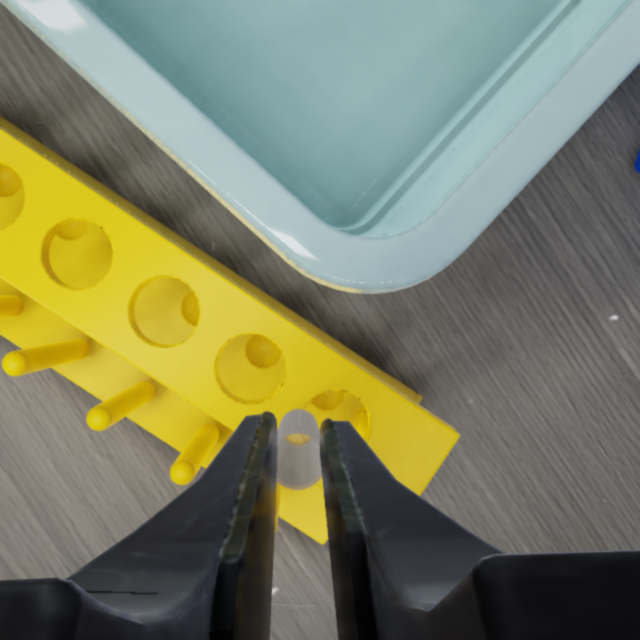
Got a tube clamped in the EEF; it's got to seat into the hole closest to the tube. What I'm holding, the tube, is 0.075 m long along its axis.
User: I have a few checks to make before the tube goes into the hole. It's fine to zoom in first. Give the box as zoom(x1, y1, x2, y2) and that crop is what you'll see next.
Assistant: zoom(190, 310, 430, 550)
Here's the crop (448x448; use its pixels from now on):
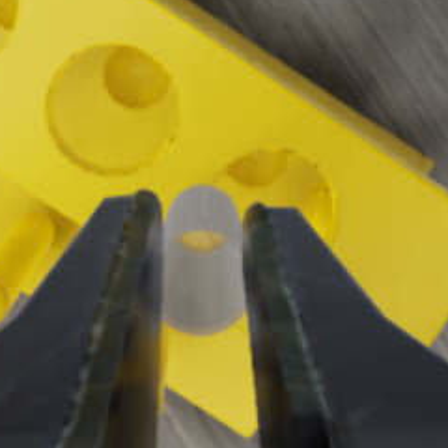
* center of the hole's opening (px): [272, 215]
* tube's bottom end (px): [203, 217]
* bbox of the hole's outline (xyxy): [207, 150, 337, 279]
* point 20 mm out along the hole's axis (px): [278, 238]
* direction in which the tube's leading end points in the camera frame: [-0.03, 0.06, 1.00]
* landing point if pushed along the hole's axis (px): [203, 213]
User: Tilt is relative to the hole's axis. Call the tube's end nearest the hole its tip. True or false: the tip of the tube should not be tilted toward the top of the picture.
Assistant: False
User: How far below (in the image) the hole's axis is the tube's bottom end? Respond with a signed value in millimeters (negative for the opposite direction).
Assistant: -0.3
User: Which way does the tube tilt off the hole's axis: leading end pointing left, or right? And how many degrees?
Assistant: 0°
